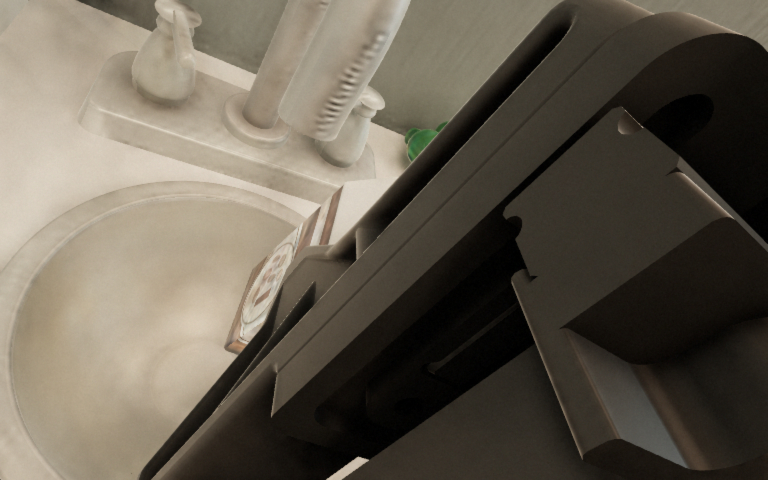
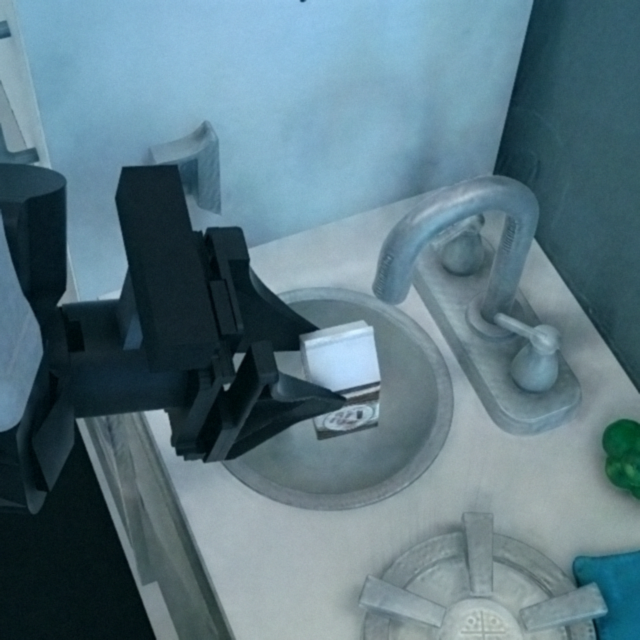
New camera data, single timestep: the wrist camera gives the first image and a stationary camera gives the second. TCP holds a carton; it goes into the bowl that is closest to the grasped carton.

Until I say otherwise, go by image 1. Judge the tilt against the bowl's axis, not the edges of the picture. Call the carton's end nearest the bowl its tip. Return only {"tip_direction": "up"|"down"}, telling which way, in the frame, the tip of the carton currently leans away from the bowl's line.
{"tip_direction": "up"}

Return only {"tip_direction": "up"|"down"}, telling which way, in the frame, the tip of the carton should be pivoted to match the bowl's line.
{"tip_direction": "down"}

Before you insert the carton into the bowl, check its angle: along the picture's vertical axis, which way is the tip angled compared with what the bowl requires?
Up

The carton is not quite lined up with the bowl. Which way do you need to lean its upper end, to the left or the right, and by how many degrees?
To the left, 7°

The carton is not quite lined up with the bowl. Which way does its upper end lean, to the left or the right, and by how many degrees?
To the right, 7°

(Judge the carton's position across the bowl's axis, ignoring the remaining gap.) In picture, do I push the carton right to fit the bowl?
No

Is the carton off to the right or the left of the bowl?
It's off to the right.

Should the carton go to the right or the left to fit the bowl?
It should go to the left.
